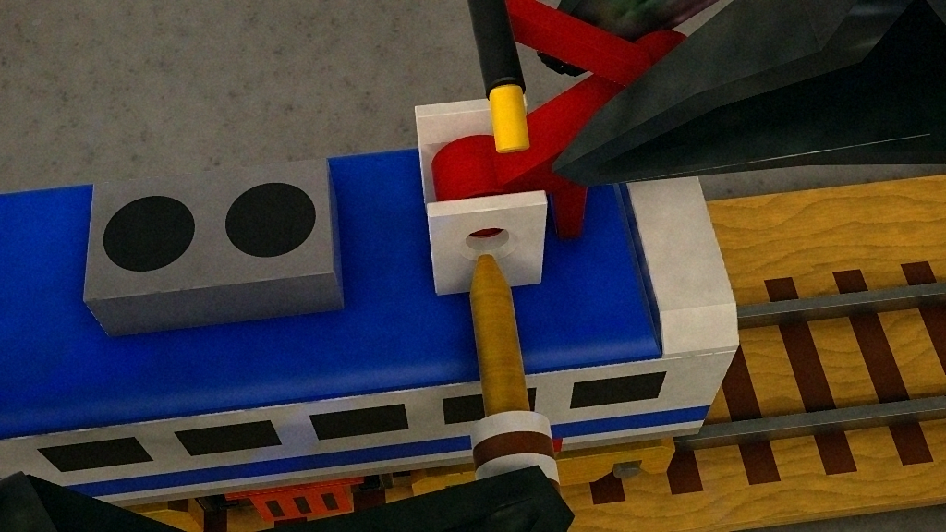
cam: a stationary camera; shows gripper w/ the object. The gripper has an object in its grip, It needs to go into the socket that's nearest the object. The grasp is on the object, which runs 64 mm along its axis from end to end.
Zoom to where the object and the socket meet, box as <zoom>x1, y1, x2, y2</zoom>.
<zoom>340, 210, 580, 450</zoom>
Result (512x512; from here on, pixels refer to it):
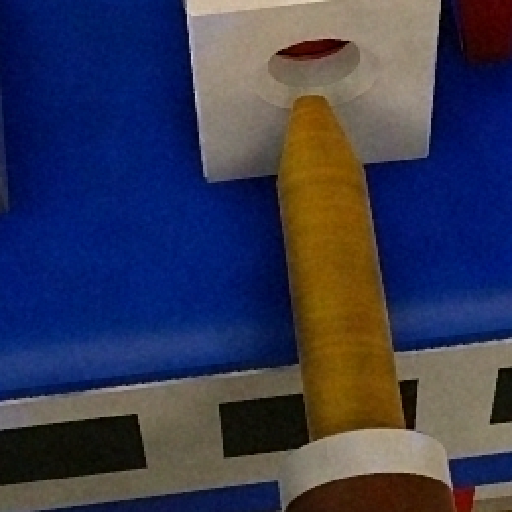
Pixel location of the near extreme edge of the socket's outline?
(311, 44)
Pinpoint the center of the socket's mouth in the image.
(316, 73)
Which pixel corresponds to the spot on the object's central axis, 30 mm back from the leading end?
(352, 402)
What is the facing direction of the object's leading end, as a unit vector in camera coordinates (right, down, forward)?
[-0.11, -0.83, 0.54]
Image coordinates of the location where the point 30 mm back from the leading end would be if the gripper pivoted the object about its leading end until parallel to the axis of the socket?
(356, 408)
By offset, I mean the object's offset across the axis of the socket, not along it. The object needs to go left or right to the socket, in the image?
Right
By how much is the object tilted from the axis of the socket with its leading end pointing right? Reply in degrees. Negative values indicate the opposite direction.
0
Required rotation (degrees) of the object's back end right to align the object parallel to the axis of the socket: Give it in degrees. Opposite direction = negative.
0
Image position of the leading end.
(310, 104)
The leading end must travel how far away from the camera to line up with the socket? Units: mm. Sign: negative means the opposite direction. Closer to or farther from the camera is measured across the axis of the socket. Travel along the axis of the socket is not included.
-2.9
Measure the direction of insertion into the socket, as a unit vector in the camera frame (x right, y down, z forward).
[-0.12, -0.86, 0.50]
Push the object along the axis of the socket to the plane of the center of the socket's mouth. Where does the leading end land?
(308, 91)
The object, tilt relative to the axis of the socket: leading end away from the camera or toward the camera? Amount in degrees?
Away, 3°
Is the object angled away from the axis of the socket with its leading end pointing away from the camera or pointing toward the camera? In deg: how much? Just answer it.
Away, 3°
